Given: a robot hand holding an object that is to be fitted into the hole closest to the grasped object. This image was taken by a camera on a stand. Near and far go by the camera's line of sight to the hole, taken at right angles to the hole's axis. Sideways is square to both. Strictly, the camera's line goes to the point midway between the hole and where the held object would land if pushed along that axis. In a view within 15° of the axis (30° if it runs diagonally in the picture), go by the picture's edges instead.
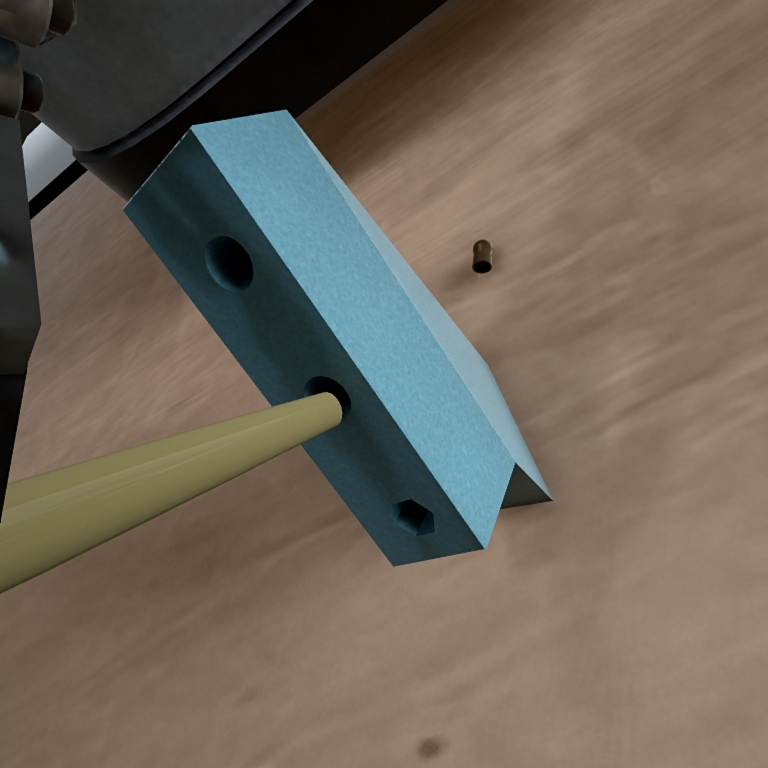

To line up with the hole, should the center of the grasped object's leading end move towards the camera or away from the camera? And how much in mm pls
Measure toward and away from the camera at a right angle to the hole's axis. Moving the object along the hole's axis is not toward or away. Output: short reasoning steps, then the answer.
Leading end at (328, 409), hole at (327, 399)
Gap along the axis ≈ 1.6 mm
Pushed straight in, it lands at (332, 406)
Its miss has a component of 1.4 px away from the camera
Scale that way ≈ 3.01 px/mm
Offset = 1.4 / 3.01 = 0.5 mm
Answer: 0.5 mm towards
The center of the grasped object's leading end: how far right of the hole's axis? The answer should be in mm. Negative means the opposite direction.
1.9
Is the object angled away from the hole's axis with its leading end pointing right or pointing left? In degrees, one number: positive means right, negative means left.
20
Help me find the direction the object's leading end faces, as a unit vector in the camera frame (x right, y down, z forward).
[0.62, -0.24, 0.75]
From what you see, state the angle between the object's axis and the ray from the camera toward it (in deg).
48
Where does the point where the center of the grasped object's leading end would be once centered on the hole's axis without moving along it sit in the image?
(324, 403)
